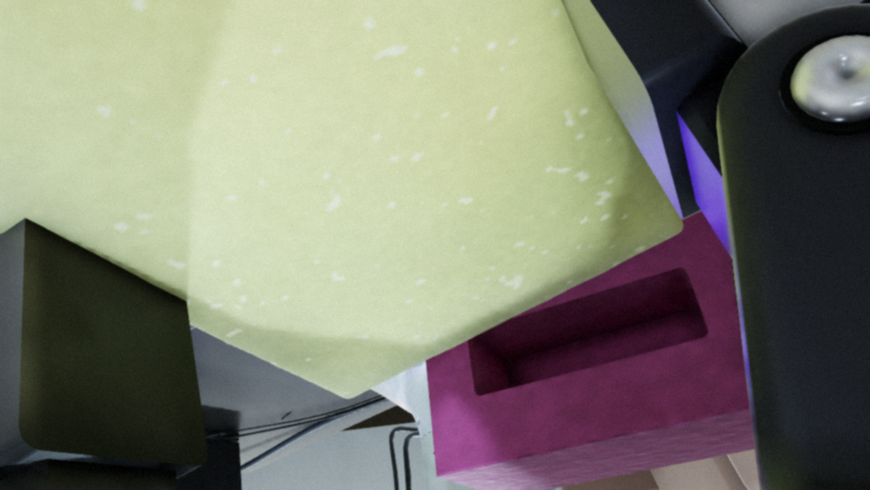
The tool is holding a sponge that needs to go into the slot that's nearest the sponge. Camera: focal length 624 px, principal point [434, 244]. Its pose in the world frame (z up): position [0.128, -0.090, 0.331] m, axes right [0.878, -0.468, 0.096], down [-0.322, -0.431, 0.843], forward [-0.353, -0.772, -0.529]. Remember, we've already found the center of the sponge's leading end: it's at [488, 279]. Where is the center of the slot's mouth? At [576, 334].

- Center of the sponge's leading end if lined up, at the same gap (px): [467, 214]

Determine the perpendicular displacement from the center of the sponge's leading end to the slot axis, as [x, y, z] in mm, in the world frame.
[-2.3, 0.0, -15.6]

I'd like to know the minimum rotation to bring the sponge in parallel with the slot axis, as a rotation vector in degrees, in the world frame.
[1, 0, 1]

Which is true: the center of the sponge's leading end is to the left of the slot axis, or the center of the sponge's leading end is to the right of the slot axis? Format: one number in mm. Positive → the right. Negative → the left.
+3.9

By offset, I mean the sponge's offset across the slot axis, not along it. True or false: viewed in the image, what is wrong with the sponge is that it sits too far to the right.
True

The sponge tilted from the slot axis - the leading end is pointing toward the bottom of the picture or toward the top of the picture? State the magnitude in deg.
Down, 1°

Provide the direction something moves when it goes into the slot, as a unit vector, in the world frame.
[0.00, -1.00, 0.00]

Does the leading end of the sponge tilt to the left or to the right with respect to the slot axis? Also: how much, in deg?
Left, 1°
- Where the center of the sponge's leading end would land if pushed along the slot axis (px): [596, 383]

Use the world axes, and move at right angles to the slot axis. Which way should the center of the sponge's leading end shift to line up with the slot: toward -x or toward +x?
-x
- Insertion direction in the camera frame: [0.47, 0.43, 0.77]
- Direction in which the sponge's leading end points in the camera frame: [0.46, 0.45, 0.77]

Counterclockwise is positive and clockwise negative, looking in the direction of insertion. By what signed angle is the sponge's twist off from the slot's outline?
+11°

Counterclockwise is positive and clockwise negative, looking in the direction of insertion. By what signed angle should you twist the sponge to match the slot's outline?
-11°

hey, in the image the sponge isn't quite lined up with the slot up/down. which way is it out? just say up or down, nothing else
down

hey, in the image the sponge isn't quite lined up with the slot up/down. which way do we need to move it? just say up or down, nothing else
up
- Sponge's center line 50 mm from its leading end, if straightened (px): [327, 122]
